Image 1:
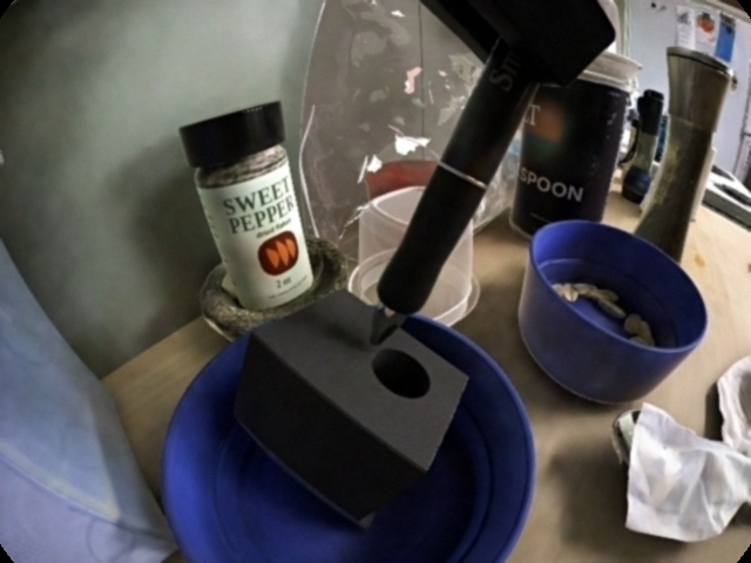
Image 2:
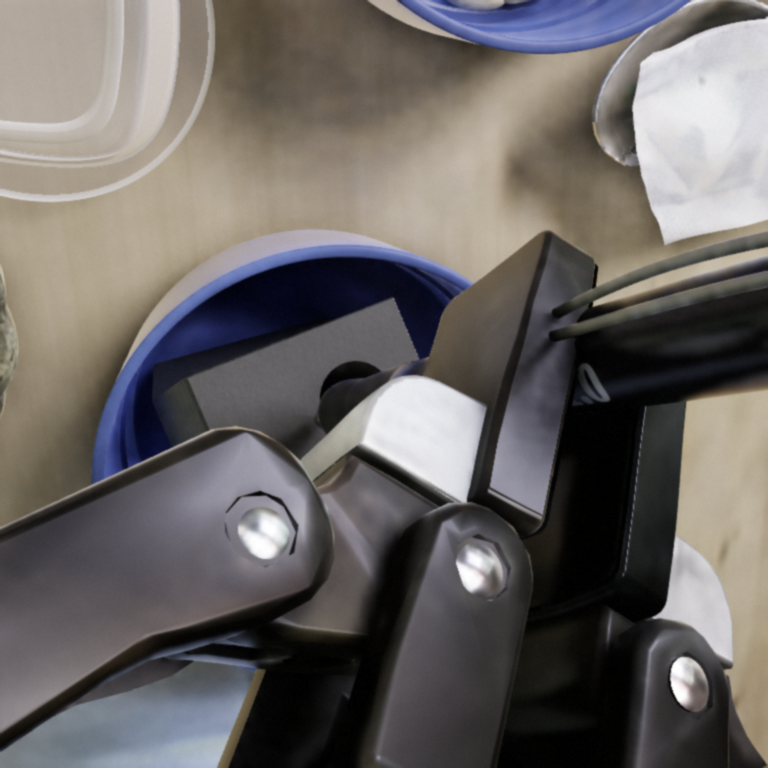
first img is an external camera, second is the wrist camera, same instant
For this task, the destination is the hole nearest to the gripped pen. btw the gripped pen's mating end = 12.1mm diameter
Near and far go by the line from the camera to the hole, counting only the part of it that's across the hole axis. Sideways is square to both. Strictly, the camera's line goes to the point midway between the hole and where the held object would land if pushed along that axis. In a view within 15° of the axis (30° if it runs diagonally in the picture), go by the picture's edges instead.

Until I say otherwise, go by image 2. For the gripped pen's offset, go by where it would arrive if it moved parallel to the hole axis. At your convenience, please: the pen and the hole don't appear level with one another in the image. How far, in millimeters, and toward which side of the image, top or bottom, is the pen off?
Toward the bottom, 1.2 mm

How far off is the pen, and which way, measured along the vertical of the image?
1.2 mm toward the bottom

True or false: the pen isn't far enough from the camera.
True

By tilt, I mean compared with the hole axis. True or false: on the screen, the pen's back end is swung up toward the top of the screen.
False

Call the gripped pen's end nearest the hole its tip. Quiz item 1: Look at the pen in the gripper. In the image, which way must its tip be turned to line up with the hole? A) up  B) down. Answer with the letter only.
B
